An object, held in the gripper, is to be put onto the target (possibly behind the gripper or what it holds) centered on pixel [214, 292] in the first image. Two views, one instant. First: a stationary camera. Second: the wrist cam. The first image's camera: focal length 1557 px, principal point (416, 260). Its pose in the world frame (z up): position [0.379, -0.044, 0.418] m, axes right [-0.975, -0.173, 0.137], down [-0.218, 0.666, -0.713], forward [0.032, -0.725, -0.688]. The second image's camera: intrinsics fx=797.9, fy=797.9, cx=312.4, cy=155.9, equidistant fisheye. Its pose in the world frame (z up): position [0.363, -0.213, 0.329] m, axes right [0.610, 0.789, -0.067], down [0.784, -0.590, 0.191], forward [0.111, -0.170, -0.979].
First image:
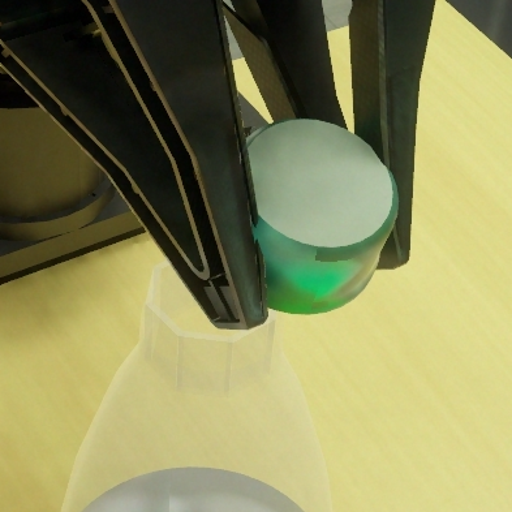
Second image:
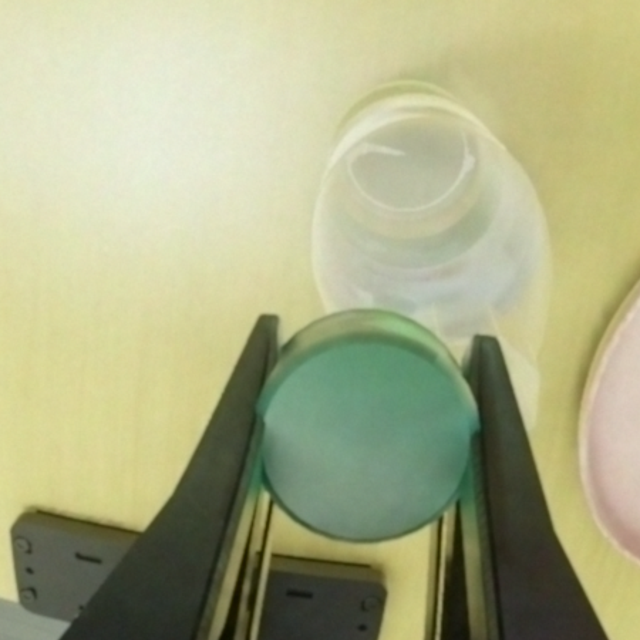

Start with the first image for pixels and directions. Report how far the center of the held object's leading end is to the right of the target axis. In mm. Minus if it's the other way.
13.3
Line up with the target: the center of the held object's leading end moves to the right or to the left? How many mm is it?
13.3 mm left
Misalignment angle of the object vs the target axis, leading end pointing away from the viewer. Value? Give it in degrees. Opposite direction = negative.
12
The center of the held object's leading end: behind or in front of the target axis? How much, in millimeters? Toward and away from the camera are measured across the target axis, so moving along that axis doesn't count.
9.7 mm behind
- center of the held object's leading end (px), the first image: (293, 239)
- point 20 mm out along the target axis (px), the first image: (220, 211)
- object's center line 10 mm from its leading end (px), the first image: (306, 209)
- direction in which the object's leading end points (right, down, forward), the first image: [-0.29, 0.53, 0.80]
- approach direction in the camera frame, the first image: [-0.14, 0.71, 0.69]
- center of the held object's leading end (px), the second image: (363, 410)
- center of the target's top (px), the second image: (466, 402)
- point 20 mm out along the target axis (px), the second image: (481, 470)
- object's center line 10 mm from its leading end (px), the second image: (365, 427)
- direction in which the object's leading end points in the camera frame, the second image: [0.04, 0.07, 1.00]
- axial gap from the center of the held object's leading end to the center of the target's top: 5.8 mm
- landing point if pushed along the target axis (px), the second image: (364, 393)
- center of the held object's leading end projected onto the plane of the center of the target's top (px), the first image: (290, 261)
